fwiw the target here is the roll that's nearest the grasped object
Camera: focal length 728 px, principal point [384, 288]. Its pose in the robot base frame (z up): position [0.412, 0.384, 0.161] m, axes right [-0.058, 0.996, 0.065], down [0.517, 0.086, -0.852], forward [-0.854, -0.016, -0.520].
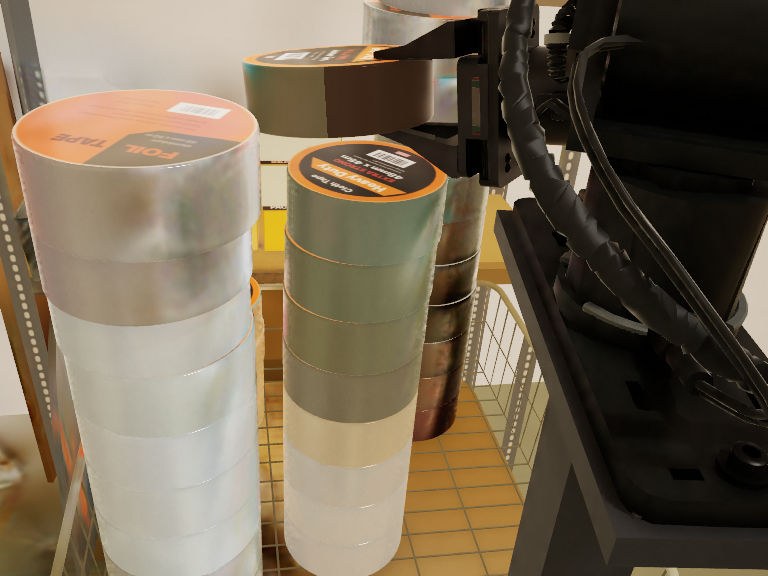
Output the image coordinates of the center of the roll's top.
[367, 168]

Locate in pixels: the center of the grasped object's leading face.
[341, 119]

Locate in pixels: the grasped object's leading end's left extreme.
[249, 123]

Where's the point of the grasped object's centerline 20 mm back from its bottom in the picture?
[339, 90]

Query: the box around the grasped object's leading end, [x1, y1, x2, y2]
[248, 103, 433, 138]

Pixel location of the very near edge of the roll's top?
[367, 201]

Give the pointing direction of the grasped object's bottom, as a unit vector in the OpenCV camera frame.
[0.04, 0.91, 0.40]

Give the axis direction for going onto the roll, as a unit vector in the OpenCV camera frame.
[-0.07, 0.85, 0.52]

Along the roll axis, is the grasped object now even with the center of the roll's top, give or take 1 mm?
no

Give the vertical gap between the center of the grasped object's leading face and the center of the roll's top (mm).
43.5

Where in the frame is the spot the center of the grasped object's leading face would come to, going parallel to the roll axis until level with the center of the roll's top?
[339, 175]

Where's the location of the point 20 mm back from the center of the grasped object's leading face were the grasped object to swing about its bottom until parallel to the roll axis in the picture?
[342, 91]

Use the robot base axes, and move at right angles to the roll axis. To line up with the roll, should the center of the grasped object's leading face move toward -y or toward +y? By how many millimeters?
20.1 mm +y

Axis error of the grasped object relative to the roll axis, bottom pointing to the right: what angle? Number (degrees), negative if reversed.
+6

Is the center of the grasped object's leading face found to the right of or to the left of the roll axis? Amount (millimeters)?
21.5 mm left

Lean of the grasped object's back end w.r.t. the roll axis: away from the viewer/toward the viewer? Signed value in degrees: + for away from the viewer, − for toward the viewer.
+8

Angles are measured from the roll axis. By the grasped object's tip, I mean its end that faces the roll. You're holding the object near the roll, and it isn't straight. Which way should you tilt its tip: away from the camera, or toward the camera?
away

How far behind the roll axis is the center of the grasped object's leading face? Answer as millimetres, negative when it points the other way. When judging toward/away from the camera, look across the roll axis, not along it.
-17.1

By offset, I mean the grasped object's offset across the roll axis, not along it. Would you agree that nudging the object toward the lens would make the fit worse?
Yes

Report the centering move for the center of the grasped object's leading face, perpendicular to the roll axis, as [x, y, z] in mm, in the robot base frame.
[-18.7, 20.1, 0.0]

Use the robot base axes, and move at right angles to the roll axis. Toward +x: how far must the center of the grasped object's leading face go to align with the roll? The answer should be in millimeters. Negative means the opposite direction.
-18.7

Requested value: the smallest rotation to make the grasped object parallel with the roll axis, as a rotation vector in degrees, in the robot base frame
[-6, 7, 0]

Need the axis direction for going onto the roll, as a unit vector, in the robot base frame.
[0.00, 0.00, -1.00]
